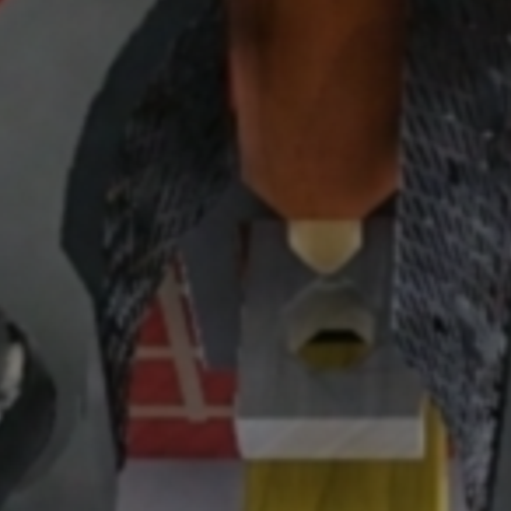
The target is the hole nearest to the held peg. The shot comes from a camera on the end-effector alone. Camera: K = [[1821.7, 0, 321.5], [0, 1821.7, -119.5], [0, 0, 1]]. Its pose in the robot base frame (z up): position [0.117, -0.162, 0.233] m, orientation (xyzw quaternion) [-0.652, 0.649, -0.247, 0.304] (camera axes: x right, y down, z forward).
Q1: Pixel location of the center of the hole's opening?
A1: (330, 327)
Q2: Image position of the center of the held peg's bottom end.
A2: (326, 257)
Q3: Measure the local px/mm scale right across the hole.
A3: 11.3
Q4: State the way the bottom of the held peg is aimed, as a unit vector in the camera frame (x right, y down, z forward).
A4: [0.01, 0.68, 0.73]
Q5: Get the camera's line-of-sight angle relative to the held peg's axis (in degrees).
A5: 31.3 degrees
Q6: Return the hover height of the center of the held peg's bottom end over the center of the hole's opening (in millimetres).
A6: 6.8 mm
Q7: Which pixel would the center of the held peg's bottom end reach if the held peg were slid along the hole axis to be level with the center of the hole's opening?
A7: (331, 300)
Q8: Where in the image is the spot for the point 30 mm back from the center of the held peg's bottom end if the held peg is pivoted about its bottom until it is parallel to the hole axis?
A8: (297, 30)
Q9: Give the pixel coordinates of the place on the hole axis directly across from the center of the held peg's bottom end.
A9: (325, 284)
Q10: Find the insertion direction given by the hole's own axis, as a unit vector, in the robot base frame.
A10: [0.00, 0.00, -1.00]
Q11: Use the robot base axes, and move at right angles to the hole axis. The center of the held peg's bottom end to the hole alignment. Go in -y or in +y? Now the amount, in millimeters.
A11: 0.0 mm
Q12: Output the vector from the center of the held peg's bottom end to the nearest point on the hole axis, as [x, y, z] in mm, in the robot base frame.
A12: [-2.8, 0.0, 0.0]
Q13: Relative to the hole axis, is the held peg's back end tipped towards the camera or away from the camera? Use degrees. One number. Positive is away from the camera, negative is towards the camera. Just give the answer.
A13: -3.4
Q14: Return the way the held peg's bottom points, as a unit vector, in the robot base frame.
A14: [0.05, 0.06, -1.00]
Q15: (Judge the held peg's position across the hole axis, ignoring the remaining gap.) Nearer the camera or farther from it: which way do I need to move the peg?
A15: Nearer the camera.
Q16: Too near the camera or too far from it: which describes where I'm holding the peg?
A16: Too far from it.
